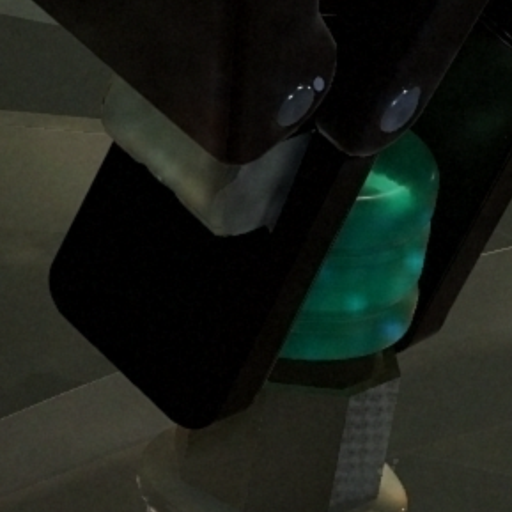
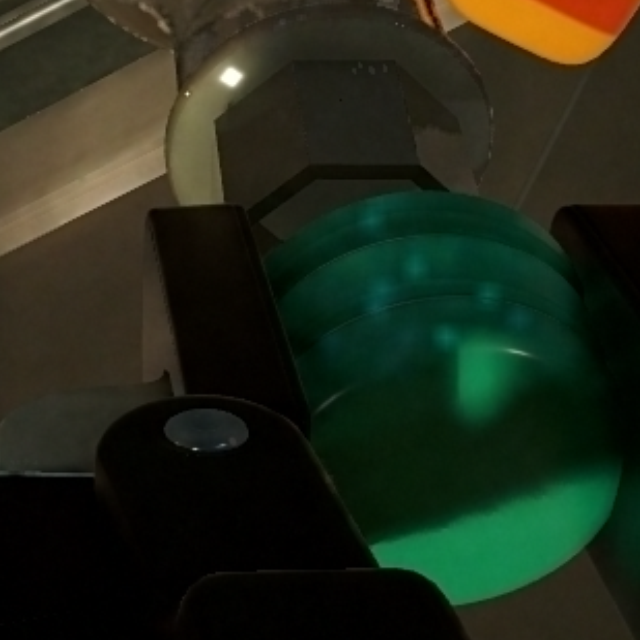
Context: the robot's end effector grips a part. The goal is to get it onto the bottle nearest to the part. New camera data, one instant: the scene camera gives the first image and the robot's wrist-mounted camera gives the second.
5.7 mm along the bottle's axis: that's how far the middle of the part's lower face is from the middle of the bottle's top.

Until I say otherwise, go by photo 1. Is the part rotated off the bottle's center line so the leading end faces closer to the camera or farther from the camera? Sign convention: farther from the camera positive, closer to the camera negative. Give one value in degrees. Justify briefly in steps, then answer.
Leading end at (279, 298)
10 mm back along its center line: (297, 205)
If it were straight, that would be at (295, 204)
The difference has a component of 0.5 px closer to the camera
At about 4.39 px/mm, that's 0.5 / 4.39 = 0.1 mm
Its back end leans asin(0.1 / 10) = 1° that way, so its leading end points farther from the camera
=> +1
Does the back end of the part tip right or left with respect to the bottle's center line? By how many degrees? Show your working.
Leading end at (279, 298)
10 mm back along its center line: (297, 205)
If it were straight, that would be at (295, 204)
The difference has a component of 2.1 px right
At about 10.51 px/mm, that's 2.1 / 10.51 = 0.2 mm
Its back end leans asin(0.2 / 10) = 1° that way, so its leading end points left
=> Right, 1°
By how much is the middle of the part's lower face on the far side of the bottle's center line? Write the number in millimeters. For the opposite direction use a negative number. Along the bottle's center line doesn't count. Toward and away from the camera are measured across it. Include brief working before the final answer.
Photo 1: leading end at (279, 298), bottle at (297, 346)
Photo 2: leading end at (405, 326), bottle at (352, 267)
Let g be the gap along the axis, d the offset away from photo 1's camera, and s the offset to the right in photo 1
s ≈ -2.6 mm
In photo 1 it looks 4.2 mm out along the axis: 0.9 g + 0.44 d = 4.2
In photo 2 it looks 2.9 mm across the axis (right is positive): -0.94 d - 0.35 s = 2.9
Solving: g = 5.7 mm, d = -2.1 mm
=> -2.1
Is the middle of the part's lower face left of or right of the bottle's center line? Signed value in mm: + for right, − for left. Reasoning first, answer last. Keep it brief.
Leading end at (279, 298), bottle at (297, 346)
Gap along the axis ≈ 5.7 mm
Pushed straight on, it lands at (269, 351)
Its miss has a component of 27.2 px left
Scale that way ≈ 10.39 px/mm
Offset = 27.2 / 10.39 = 2.6 mm
=> -2.6
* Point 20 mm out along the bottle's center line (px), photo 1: (331, 160)
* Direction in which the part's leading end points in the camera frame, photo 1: [-0.20, 0.88, 0.44]
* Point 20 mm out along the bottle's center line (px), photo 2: (391, 454)
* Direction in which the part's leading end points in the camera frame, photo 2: [-0.02, -0.58, 0.81]
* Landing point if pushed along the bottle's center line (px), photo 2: (394, 276)
